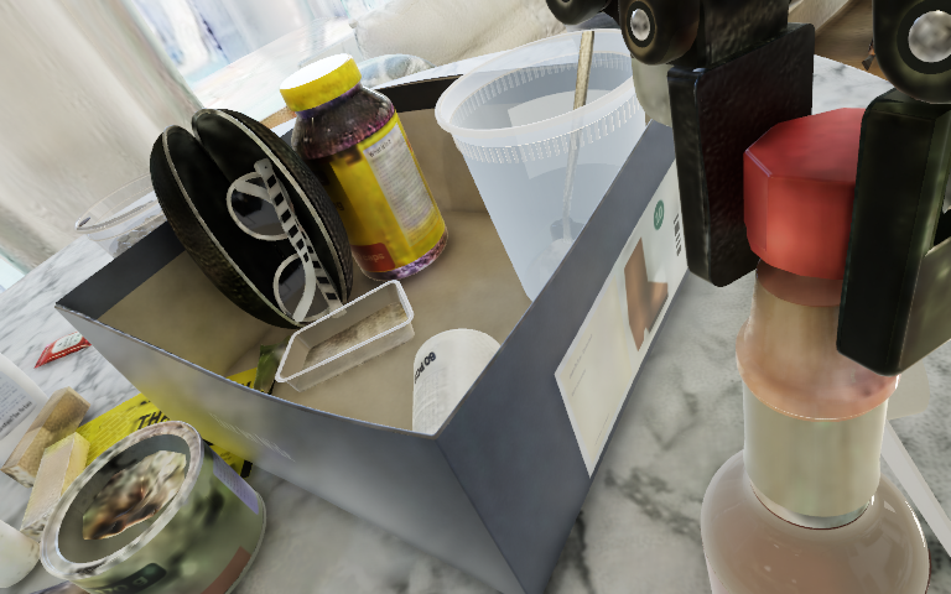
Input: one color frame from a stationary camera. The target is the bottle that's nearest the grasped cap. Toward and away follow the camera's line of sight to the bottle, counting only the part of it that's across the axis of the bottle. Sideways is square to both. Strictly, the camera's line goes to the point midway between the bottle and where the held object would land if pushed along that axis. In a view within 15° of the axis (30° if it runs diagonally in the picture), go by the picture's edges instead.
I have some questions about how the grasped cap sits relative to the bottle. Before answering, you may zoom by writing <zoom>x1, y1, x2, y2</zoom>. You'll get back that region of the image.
<zoom>631, 40, 951, 360</zoom>
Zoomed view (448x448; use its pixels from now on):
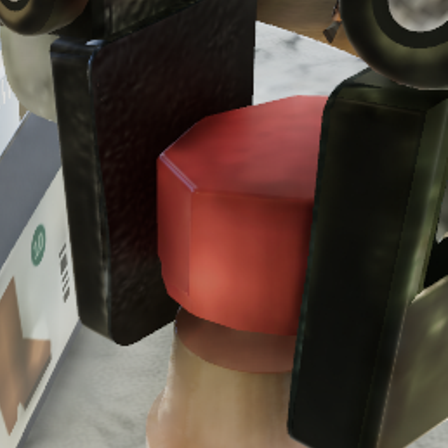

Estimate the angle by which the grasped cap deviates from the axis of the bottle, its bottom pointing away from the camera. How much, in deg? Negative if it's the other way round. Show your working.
Bottom at [287, 269]
10 mm back along its center line: [296, 185]
If it were straight, that would be at [293, 189]
The difference has a component of 4.8 px further from the camera
At about 5.41 px/mm, that's 4.8 / 5.41 = 0.9 mm
Its back end leans asin(0.9 / 10) = 5° that way, so its bottom points nearer to the camera
So: -5

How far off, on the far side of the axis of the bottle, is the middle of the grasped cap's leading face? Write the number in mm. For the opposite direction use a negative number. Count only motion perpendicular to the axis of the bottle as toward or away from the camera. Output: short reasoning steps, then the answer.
Bottom at [287, 269], bottle at [262, 319]
Gap along the axis ≈ 7.7 mm
Pushed straight on, it lands at [283, 323]
Its miss has a component of 3.5 px nearer to the camera
Scale that way ≈ 5.65 px/mm
Offset = 3.5 / 5.65 = 0.6 mm
So: -0.6

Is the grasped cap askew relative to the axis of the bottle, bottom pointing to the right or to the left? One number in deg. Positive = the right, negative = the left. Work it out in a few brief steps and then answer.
Bottom at [287, 269]
10 mm back along its center line: [296, 185]
If it were straight, that would be at [293, 189]
The difference has a component of 2.5 px to the right
At about 11.85 px/mm, that's 2.5 / 11.85 = 0.2 mm
Its back end leans asin(0.2 / 10) = 1° that way, so its bottom points to the left
So: -1

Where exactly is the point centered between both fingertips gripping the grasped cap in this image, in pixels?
[265, 353]

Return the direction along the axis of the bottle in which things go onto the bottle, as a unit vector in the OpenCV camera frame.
[0.32, 0.73, 0.60]

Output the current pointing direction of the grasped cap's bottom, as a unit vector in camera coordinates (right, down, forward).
[0.27, 0.79, 0.55]

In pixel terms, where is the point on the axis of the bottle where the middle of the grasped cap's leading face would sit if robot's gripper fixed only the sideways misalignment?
[264, 266]
